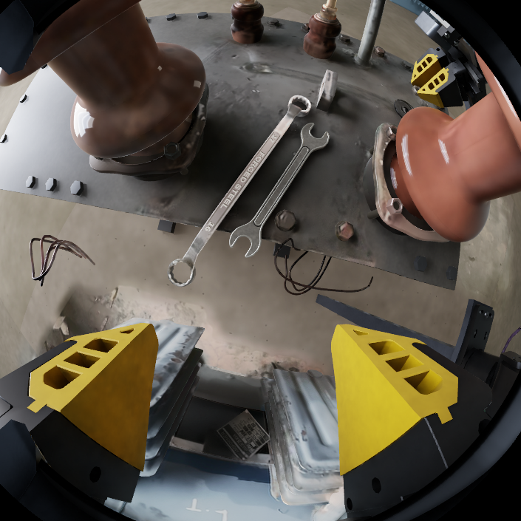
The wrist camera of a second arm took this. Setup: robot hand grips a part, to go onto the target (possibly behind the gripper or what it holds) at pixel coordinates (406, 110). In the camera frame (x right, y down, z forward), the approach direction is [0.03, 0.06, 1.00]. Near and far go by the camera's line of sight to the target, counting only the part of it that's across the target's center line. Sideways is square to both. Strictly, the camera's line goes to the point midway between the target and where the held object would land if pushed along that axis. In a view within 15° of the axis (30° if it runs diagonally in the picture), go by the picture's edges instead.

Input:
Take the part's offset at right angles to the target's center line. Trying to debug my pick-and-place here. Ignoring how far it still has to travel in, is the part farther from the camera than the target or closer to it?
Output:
Farther
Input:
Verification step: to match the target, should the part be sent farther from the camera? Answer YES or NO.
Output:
NO
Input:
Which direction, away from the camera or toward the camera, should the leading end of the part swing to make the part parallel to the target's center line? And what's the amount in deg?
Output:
Can't tell exactly from this view: probably between 18 deg toward and 10 deg away. I'd look again from closer, or from another side.
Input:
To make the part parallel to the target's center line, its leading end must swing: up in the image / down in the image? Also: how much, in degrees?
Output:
Unclear from this view: probably between 26 deg up and 3 deg down. A closer look or another angle would help.
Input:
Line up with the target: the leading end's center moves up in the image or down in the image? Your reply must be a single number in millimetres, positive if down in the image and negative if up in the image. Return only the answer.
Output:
8.5
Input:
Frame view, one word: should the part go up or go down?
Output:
down
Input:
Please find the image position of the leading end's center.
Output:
[415, 92]
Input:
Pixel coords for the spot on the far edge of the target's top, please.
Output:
[410, 105]
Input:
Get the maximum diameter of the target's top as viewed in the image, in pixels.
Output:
29 px
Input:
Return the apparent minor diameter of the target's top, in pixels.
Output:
14 px
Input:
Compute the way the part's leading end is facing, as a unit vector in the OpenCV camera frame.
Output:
[0.12, 0.04, 0.99]
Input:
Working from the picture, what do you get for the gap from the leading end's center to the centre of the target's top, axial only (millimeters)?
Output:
31.2 mm
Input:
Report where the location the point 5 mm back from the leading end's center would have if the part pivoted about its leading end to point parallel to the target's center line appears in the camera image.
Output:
[417, 90]
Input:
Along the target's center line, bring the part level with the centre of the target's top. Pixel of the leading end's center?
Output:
[405, 103]
